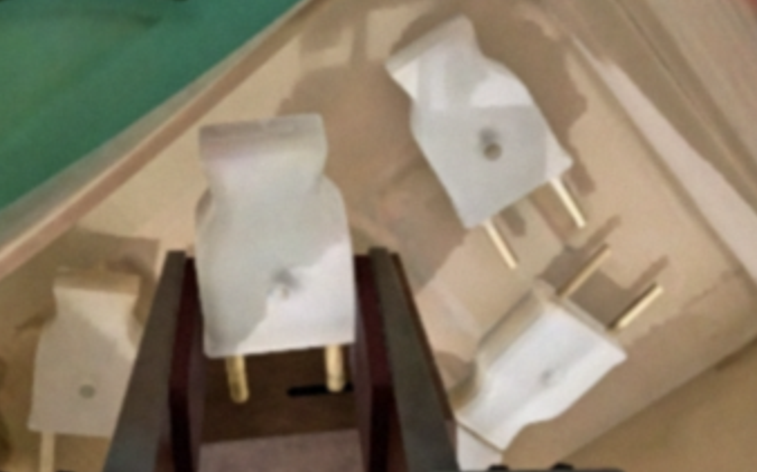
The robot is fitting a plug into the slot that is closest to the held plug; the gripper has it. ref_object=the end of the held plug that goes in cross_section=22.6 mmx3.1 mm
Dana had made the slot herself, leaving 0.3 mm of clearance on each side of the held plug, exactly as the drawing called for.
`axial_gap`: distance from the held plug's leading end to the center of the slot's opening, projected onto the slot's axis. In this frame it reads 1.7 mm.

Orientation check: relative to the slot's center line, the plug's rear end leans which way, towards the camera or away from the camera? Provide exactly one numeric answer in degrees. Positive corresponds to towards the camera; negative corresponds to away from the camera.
14
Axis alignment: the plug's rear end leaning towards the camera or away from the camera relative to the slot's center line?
towards
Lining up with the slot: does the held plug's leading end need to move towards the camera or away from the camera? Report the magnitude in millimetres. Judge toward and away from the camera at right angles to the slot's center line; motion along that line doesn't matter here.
away, 2.8 mm
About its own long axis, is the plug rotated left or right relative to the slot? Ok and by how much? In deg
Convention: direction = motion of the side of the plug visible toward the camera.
0°
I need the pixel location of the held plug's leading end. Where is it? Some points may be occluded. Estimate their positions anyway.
[287, 392]
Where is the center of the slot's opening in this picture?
[343, 387]
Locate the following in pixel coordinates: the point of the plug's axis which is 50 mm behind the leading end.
[264, 187]
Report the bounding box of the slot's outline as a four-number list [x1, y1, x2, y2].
[285, 377, 401, 397]
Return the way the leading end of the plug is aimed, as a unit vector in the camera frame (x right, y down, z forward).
[0.08, 0.74, 0.66]
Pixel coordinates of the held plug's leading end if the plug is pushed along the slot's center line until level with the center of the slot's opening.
[288, 399]
